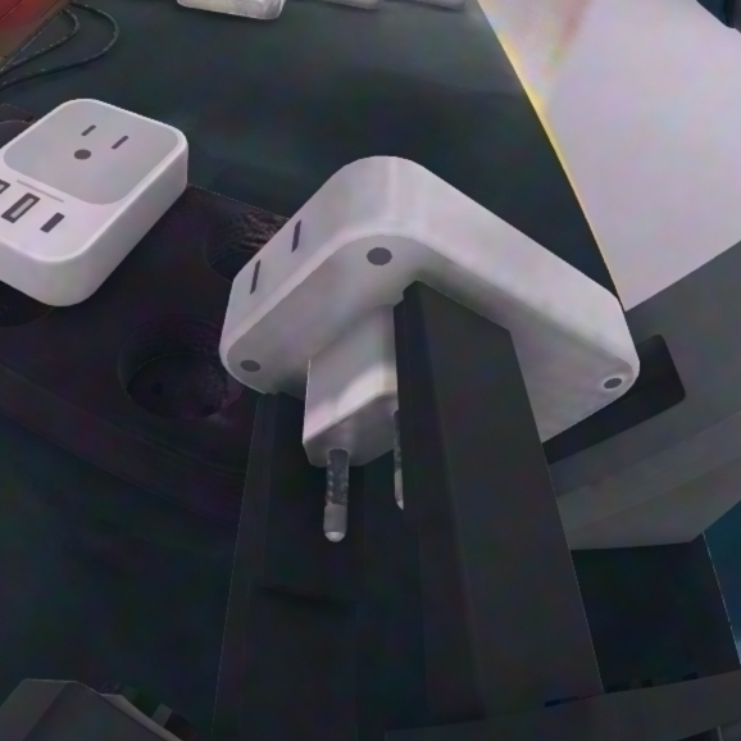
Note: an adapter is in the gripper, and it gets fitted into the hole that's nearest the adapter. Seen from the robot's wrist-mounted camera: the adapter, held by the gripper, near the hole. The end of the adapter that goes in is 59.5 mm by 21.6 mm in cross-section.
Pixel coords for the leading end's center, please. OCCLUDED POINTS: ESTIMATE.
(557, 399)
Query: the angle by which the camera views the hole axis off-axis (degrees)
31°
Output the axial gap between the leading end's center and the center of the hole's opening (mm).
16 mm
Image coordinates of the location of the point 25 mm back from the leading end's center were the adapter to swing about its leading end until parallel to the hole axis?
(507, 369)
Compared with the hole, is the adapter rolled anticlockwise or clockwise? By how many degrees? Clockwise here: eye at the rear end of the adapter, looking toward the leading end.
0°
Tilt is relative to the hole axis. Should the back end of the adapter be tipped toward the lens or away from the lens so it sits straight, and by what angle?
Toward the lens, 11°
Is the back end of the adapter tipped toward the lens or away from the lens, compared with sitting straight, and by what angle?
Away from the lens, 11°
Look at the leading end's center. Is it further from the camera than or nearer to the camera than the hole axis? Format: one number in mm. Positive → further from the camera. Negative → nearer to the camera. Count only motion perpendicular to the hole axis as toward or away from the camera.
-2
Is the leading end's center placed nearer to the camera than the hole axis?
yes
